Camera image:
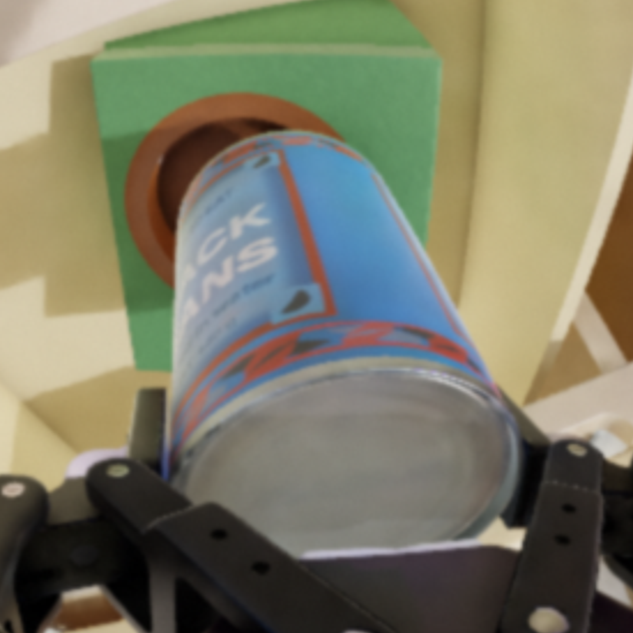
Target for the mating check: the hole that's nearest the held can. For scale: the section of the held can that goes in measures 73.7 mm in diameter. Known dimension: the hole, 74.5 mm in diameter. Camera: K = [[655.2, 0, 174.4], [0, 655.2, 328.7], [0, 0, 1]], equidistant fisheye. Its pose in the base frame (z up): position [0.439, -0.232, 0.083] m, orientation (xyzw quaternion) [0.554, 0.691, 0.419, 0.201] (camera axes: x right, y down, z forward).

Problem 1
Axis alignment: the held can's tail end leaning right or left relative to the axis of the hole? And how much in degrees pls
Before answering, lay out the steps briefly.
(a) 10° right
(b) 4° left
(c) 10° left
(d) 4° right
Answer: Leading end at (286, 232)
50 mm back along its center line: (308, 321)
If it were straight, that would be at (276, 317)
The difference has a component of 33.1 px right
At about 3.64 px/mm, that's 33.1 / 3.64 = 9.1 mm
Its tail end leans asin(9.1 / 50) = 10° that way, so its leading end points left
Answer: a

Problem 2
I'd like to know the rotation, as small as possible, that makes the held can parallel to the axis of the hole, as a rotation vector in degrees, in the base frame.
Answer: [10, 2, 3]

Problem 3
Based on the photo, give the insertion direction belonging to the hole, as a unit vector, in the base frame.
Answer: [0.17, 0.45, -0.88]

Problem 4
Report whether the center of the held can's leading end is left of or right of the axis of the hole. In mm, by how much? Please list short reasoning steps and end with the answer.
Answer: Leading end at (286, 232), hole at (245, 212)
Gap along the axis ≈ 22.5 mm
Pushed straight in, it lands at (289, 204)
Its miss has a component of 42.5 px right
Scale that way ≈ 2.71 px/mm
Offset = 42.5 / 2.71 = 15.7 mm
Answer: 15.7 mm right

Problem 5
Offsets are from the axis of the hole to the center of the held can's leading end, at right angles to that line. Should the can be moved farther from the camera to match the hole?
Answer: Yes

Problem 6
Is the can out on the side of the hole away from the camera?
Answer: No

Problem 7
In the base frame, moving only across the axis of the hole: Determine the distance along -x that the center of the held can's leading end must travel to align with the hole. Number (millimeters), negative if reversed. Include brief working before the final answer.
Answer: Move right ≈ -15.7 mm, along [-0.26, 0.88, 0.40]
Move farther from the camera ≈ 7.0 mm, along [0.95, 0.16, 0.27]
x: -15.7 × -0.26 + 7.0 × 0.95 = 10.7 mm
Answer: -10.7

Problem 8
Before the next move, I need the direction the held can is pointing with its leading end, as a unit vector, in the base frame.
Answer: [0.22, 0.28, -0.93]

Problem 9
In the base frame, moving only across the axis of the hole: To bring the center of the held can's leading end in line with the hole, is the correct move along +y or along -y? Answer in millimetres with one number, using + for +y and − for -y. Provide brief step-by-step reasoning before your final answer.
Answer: Move right ≈ -15.7 mm, along [-0.26, 0.88, 0.40]
Move farther from the camera ≈ 7.0 mm, along [0.95, 0.16, 0.27]
y: -15.7 × 0.88 + 7.0 × 0.16 = -12.7 mm
Answer: -12.7
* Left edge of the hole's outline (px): (147, 195)
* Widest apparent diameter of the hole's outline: 199 px
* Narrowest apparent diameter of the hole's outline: 177 px
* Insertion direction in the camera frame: [0.20, -0.58, 0.79]
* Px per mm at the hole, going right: 2.7
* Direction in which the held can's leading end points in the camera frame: [0.02, -0.61, 0.79]
